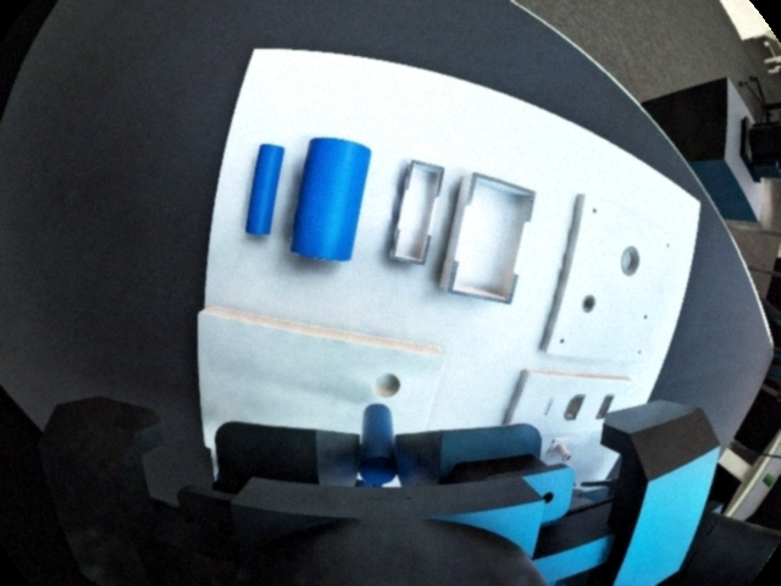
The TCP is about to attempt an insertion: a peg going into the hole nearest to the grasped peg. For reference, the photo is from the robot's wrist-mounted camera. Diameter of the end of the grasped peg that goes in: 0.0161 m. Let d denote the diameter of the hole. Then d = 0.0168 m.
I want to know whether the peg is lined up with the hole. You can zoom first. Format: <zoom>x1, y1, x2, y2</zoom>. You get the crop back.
<zoom>300, 320, 490, 510</zoom>
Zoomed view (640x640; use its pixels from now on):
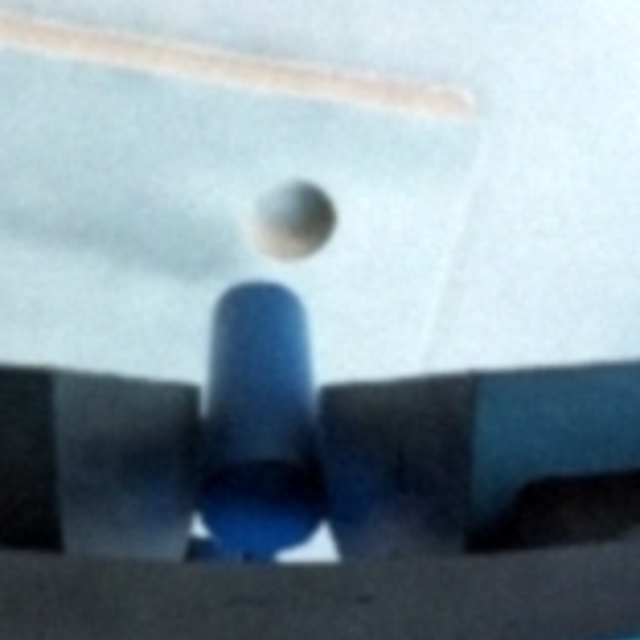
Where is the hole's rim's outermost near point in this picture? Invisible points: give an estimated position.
(284, 179)
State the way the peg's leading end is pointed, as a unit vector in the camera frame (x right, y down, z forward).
[-0.04, -0.13, 0.99]
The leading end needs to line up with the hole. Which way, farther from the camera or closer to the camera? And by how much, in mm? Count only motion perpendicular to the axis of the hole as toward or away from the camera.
7.6 mm closer
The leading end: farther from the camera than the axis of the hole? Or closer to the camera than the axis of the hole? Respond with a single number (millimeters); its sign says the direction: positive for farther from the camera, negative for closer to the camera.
7.6
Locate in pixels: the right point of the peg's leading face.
(309, 317)
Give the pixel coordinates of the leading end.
(259, 321)
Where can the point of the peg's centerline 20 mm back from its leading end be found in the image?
(260, 387)
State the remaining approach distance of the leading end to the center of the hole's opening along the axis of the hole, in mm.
19.5 mm
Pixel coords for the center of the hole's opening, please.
(288, 221)
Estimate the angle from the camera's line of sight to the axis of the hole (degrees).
29.4
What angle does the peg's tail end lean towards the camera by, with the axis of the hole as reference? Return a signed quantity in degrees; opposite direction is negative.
5.1
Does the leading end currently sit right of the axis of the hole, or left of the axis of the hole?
left
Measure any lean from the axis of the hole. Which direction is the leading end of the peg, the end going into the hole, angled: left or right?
right
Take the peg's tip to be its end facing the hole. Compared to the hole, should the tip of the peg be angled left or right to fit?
Left.
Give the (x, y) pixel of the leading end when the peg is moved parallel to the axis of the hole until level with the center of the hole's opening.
(255, 261)
